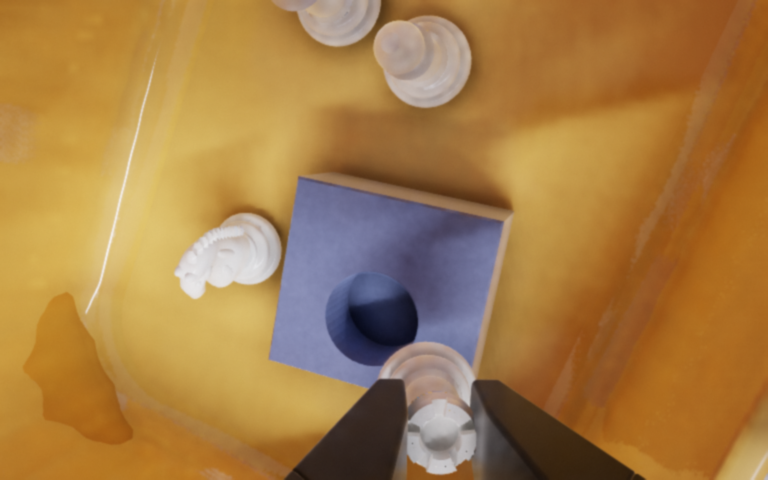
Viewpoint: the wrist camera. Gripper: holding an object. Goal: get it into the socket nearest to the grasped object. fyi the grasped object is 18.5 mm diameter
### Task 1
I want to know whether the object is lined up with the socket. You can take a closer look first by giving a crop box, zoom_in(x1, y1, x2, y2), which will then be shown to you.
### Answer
zoom_in(180, 30, 630, 480)
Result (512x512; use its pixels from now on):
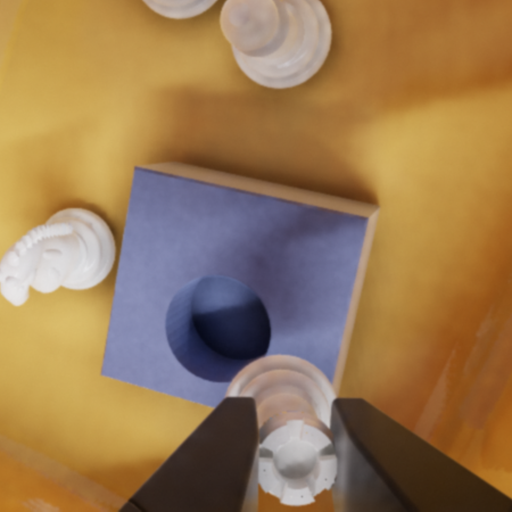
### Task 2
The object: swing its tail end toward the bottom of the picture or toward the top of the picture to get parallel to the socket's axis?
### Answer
Down
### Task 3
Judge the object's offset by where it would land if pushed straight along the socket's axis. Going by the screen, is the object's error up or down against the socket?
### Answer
The error is down on the screen.
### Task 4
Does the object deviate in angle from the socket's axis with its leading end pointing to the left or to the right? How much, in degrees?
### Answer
Left, 16 degrees
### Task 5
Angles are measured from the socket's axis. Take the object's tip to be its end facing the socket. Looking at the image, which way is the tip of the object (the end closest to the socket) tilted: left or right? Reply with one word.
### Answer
left
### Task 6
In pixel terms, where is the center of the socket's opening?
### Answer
[217, 329]
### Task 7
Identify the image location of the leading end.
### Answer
[279, 410]
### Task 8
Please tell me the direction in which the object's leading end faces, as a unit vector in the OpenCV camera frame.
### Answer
[-0.02, -0.03, 1.00]
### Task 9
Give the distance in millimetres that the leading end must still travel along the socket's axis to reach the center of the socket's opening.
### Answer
21 mm
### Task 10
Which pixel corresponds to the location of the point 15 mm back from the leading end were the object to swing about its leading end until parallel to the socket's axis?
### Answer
[257, 444]
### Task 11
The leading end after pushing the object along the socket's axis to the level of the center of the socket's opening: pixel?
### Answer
[303, 372]
